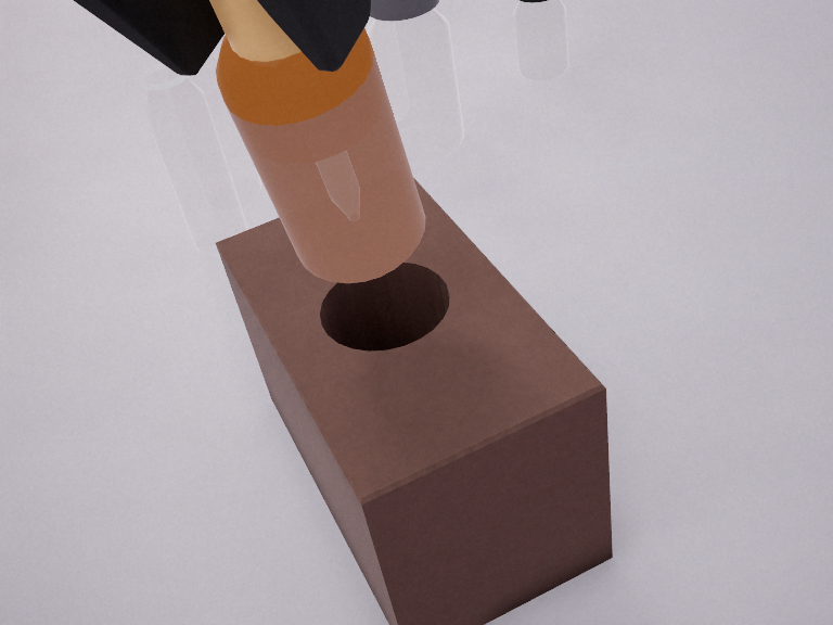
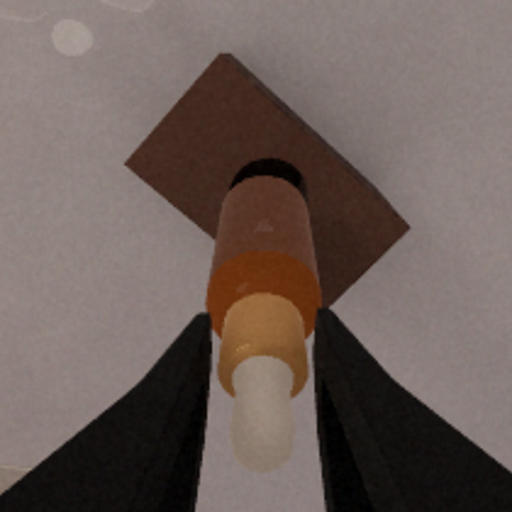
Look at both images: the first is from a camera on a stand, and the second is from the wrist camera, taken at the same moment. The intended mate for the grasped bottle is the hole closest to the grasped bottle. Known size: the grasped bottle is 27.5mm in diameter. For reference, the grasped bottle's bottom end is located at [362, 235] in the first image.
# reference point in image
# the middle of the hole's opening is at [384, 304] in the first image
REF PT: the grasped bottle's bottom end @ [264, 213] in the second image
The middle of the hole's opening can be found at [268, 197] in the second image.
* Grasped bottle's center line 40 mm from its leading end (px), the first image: [303, 85]
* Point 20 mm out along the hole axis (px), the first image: [368, 232]
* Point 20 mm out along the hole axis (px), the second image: [269, 214]
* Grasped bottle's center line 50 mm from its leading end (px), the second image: [263, 317]
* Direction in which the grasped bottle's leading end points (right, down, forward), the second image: [0.00, -0.40, 0.92]
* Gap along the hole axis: 18.8 mm
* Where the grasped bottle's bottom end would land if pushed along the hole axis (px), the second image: [264, 196]
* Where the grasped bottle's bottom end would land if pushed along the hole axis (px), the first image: [377, 302]
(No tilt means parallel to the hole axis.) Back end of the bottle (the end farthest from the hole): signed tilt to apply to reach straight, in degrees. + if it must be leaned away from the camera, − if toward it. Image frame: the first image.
8°
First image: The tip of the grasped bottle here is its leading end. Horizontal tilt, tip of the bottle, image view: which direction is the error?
Right
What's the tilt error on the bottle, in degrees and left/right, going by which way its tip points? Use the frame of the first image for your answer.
6° right
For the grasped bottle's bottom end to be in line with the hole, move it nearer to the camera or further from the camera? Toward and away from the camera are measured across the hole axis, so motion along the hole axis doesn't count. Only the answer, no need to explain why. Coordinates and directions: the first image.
Nearer
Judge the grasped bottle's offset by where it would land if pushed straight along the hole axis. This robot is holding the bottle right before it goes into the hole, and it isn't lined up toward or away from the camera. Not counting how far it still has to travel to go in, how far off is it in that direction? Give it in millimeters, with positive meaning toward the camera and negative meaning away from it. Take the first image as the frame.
-1.1 mm
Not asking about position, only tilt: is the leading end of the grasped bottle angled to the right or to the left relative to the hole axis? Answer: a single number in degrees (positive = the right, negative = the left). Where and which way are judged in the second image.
+1
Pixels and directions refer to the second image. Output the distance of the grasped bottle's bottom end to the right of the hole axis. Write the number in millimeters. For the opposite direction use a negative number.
-1.7
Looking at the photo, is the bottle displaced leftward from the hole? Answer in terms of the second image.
Yes
